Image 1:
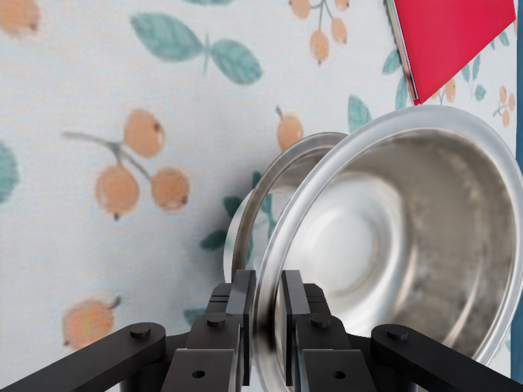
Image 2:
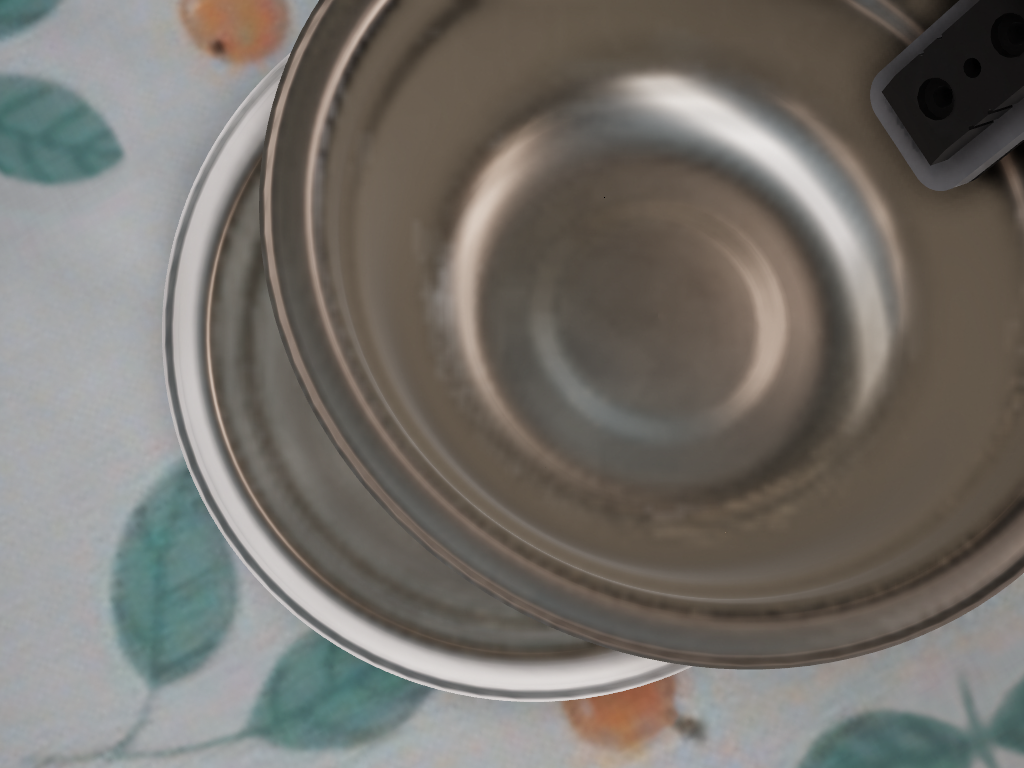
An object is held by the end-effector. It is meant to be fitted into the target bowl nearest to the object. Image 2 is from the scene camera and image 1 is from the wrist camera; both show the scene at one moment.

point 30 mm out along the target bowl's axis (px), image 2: [532, 305]
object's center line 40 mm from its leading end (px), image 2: [712, 224]
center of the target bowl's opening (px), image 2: [533, 325]
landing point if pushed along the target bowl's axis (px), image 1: [309, 247]
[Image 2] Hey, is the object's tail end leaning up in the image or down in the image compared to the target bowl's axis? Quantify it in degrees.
up, 13 degrees
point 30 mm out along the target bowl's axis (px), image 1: [384, 271]
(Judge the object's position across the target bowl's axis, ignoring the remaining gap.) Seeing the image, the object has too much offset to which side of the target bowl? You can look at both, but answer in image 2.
The right
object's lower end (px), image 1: [340, 252]
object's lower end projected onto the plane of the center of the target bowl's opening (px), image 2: [649, 330]
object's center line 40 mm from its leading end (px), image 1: [405, 285]
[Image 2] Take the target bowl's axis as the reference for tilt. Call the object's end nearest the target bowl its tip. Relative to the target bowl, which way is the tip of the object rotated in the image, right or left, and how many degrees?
Left, 9 degrees
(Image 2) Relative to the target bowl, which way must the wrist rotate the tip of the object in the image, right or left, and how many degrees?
Right, 9 degrees
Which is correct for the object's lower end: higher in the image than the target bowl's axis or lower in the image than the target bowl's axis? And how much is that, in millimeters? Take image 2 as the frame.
lower, 0.9 mm
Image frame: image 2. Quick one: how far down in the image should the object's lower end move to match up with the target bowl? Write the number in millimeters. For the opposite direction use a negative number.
-0.9
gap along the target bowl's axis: 19.1 mm
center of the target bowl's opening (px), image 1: [334, 261]
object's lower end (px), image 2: [655, 318]
